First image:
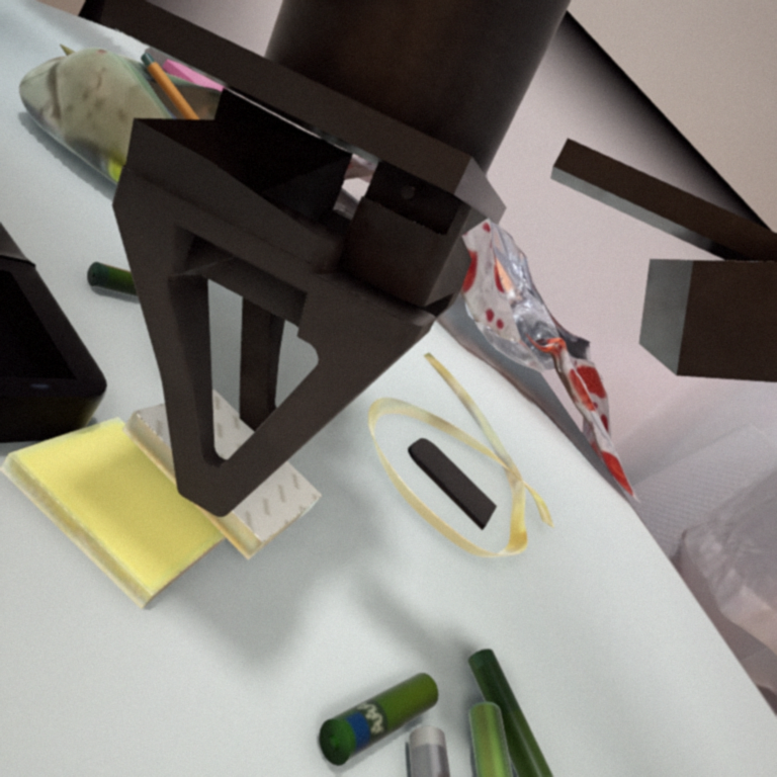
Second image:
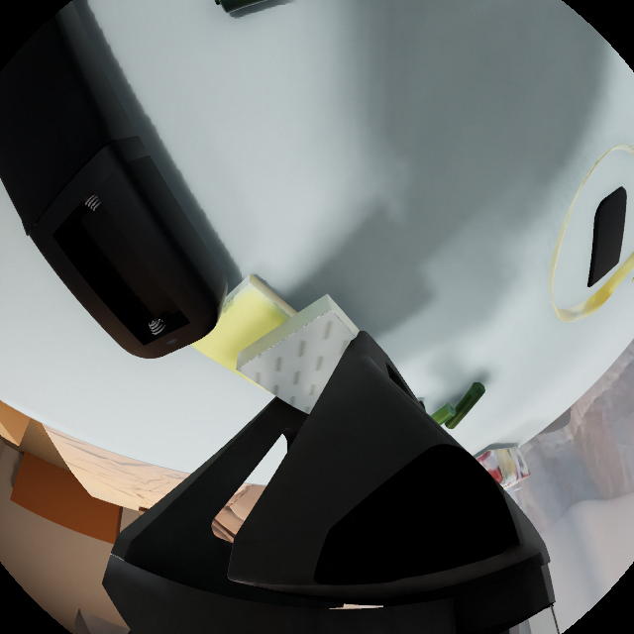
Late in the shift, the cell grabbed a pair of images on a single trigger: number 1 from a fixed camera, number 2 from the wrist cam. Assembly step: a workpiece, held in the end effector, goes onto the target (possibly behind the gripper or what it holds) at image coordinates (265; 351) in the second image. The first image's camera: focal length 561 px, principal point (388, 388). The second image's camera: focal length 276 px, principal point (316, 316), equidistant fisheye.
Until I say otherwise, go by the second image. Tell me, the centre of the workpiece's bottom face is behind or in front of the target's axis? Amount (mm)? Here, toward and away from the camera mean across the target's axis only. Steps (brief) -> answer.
The second image: leading end at (325, 365), target at (265, 351)
The first image: leading end at (222, 473), target at (133, 493)
Let g be the gap along the axis, d the offset away from the second image's camera, and s the offset to the right in the second image
s ≈ 21.5 mm
In the second image it looks 4.8 mm out along the axis: 0.71 g + 0.69 d - 0.1 s = 4.8
In the first image it looks 17.4 mm out along the axis: 0.75 g - 0.56 d + 0.34 s = 17.4
Solving: g = 11.9 mm, d = -2.1 mm
=> 2.1 mm in front
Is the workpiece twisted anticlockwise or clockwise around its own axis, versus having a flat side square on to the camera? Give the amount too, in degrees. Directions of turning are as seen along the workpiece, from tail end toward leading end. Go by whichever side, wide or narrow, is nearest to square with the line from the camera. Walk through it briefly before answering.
Across its leading end, its midline runs from (286, 386) to (369, 341)
Square to the camera, that would run from (275, 373) to (374, 357)
So it's rolled about 29° anticlockwise
=> 29° anticlockwise
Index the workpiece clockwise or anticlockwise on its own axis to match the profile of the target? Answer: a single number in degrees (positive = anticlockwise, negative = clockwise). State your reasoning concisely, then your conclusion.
Across its leading end, its midline runs from (286, 386) to (369, 341)
Matched to the target, that would run from (288, 388) to (367, 339)
So it's rolled about 4° clockwise
=> 4
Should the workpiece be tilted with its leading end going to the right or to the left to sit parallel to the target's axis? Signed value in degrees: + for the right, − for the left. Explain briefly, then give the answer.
Leading end at (325, 365)
10 mm back along its center line: (329, 388)
If it were straight, that would be at (329, 388)
The difference has a component of 0.6 px to the left
At about 3.02 px/mm, that's 0.6 / 3.02 = 0.2 mm
Its tail end leans asin(0.2 / 10) = 1° that way, so its leading end points to the right
=> -1
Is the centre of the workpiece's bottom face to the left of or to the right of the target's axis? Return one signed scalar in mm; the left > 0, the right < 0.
-21.5
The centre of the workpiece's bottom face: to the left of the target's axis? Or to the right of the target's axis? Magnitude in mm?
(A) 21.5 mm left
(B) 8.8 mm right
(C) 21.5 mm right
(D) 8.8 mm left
C
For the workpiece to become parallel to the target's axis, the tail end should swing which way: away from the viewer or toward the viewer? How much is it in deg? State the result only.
0°
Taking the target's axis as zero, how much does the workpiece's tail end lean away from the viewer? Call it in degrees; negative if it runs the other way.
0
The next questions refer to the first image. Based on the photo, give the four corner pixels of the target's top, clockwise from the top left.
(9, 454), (119, 417), (233, 526), (151, 593)
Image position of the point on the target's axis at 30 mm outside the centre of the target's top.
(189, 417)
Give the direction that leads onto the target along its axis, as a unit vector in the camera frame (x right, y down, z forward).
[-0.62, 0.72, 0.31]
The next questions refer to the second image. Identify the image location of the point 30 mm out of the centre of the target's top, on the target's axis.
(265, 419)
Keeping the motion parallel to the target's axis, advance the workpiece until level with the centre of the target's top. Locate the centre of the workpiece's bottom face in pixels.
(320, 343)
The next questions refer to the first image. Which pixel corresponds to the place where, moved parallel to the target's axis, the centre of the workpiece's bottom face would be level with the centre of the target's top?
(202, 499)
